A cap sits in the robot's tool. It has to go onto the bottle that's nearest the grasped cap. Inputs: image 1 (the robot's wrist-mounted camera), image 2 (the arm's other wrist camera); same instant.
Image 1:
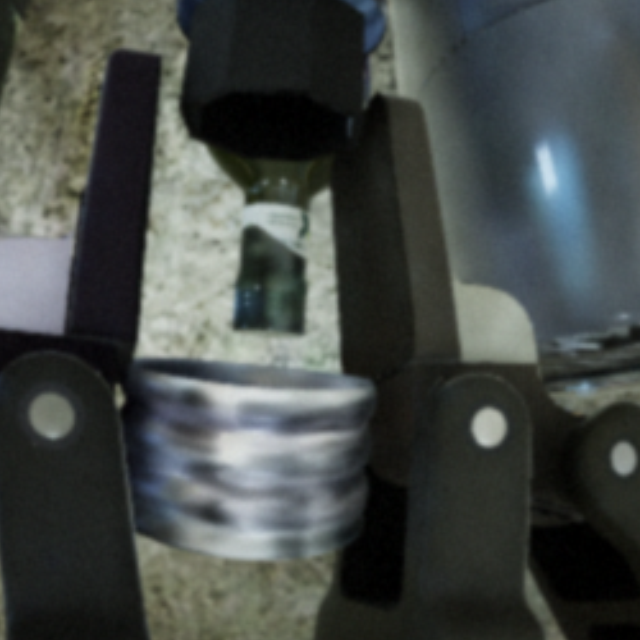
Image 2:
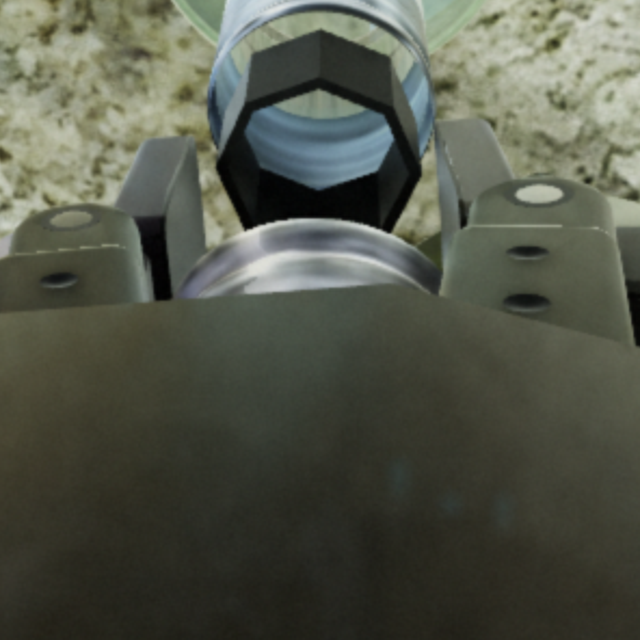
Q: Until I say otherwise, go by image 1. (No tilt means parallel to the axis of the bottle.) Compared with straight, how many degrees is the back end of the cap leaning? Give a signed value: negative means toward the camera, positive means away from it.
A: +8°

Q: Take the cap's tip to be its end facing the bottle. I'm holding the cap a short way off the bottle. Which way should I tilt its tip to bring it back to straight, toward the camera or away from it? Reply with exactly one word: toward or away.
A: away

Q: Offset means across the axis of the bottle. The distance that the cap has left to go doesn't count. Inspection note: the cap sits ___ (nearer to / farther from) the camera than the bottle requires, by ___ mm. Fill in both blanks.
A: Farther from, 2 mm

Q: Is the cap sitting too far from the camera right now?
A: Yes

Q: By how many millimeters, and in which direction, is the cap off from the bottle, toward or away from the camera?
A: 2 mm away from the camera
